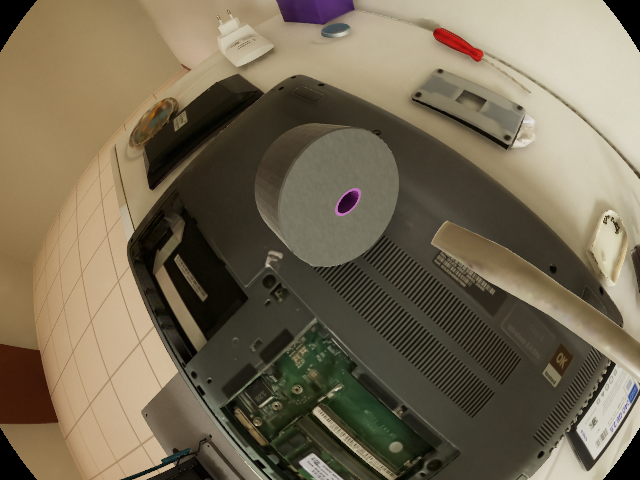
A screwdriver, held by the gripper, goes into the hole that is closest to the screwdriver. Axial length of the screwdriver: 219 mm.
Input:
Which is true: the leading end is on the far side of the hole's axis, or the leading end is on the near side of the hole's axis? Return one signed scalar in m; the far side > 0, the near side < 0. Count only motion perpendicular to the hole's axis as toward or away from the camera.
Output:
0.0012
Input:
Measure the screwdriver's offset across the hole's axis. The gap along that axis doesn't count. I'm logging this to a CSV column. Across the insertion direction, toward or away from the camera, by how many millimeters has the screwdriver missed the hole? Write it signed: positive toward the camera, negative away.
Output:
-1.2
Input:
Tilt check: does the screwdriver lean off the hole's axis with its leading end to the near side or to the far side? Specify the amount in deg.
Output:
near side, 8 degrees
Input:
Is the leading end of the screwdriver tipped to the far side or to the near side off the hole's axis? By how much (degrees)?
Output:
near side, 8 degrees
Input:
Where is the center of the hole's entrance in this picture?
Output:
(348, 202)
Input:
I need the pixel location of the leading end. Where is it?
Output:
(438, 231)
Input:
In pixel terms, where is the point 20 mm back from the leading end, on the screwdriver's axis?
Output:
(510, 271)
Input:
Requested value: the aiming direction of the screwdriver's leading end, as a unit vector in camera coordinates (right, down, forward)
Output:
[-0.61, -0.43, 0.67]
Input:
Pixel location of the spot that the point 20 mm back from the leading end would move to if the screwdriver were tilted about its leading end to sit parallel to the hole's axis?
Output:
(509, 271)
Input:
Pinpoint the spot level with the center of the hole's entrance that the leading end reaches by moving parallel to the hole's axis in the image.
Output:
(356, 191)
